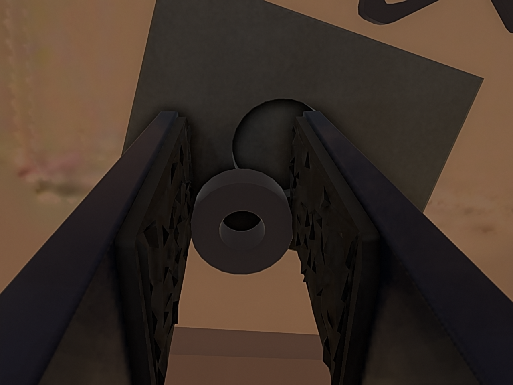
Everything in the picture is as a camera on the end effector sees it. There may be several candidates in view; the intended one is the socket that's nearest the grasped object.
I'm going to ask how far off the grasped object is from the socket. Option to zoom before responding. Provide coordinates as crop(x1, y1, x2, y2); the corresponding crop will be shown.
crop(100, 50, 400, 350)
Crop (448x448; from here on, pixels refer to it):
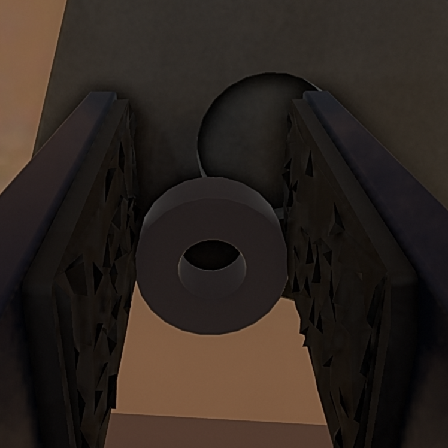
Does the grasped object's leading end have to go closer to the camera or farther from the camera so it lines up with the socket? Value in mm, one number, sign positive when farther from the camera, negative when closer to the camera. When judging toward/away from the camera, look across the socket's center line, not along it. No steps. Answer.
-12.0
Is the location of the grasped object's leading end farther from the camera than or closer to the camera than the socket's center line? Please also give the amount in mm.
Farther, 12.0 mm
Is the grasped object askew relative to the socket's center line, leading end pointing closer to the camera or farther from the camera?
Closer
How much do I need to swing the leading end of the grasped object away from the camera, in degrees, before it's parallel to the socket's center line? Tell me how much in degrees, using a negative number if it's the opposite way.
6
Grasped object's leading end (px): [211, 242]
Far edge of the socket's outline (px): [286, 218]
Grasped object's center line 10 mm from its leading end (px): [212, 271]
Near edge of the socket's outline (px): [255, 74]
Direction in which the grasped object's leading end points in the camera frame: [-0.05, -0.39, 0.92]
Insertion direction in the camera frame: [-0.05, -0.29, 0.95]
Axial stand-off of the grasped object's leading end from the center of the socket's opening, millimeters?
Unclear when looking along the axis: roughly 0 to 8 mm. A side view would help.
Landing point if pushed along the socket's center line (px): [210, 234]
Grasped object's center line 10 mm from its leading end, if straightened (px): [212, 265]
